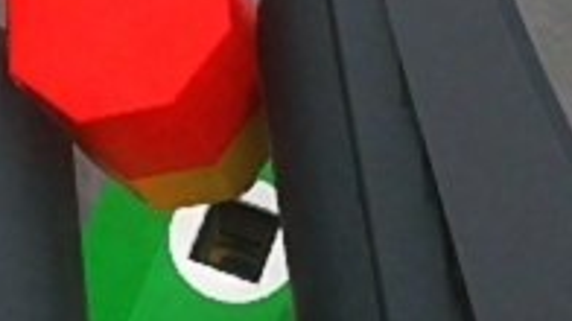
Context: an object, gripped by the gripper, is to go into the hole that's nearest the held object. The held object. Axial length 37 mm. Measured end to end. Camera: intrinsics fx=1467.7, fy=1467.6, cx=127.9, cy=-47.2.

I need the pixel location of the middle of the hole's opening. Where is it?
[235, 237]
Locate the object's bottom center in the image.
[236, 177]
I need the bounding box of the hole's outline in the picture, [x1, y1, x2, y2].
[191, 195, 279, 280]
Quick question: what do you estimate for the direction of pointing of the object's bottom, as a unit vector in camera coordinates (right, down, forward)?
[0.29, 0.45, 0.85]
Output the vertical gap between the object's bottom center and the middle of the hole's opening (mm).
14.0 mm
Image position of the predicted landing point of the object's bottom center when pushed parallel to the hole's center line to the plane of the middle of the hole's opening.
[235, 232]
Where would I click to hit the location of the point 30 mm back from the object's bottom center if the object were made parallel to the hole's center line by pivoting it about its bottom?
[239, 18]
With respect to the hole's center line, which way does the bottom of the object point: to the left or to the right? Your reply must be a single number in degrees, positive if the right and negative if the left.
13
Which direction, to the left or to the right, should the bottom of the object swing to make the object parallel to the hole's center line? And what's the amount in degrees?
left, 13 deg
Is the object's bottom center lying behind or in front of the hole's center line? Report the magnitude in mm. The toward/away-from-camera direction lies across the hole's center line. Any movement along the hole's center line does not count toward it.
behind, 0.5 mm
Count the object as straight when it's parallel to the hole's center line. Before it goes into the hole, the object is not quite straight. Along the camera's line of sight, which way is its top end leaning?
Toward the camera
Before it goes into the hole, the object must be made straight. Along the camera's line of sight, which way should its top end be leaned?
Away from the camera
